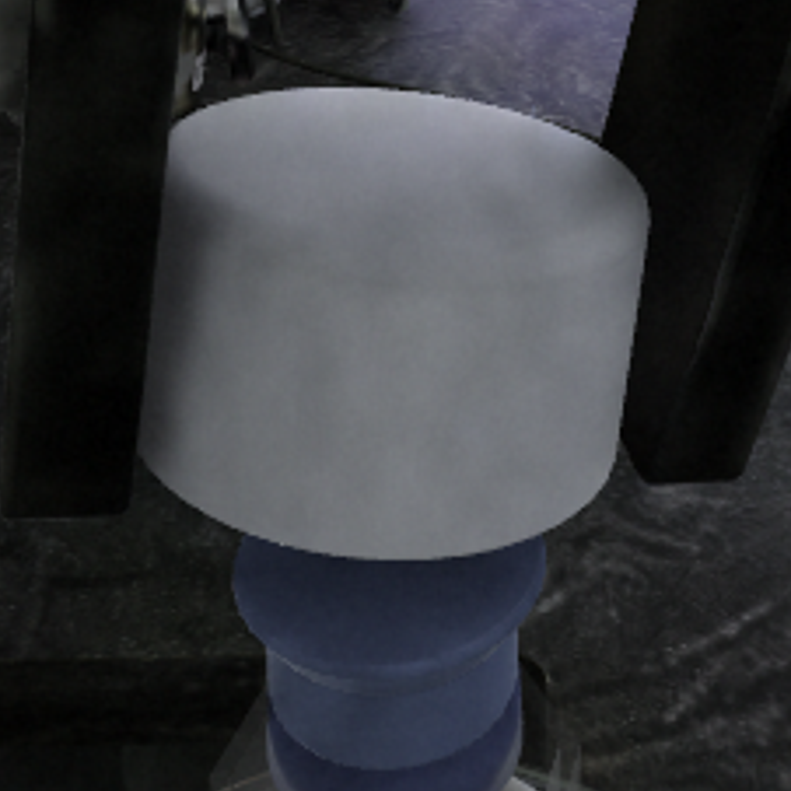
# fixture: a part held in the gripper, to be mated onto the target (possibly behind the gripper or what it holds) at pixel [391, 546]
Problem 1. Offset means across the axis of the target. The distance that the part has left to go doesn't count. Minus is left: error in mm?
-1 mm
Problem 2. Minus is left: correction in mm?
1 mm
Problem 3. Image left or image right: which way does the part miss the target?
Image left
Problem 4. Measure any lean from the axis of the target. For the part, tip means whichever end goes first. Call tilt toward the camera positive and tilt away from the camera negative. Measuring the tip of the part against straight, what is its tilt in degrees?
+2°
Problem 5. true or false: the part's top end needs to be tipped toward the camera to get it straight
true
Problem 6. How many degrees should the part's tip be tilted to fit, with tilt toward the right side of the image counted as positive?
7°
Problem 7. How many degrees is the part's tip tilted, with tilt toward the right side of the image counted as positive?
-7°
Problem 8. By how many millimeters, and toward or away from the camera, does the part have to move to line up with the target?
2 mm toward the camera.
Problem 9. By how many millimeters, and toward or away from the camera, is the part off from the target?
2 mm away from the camera.
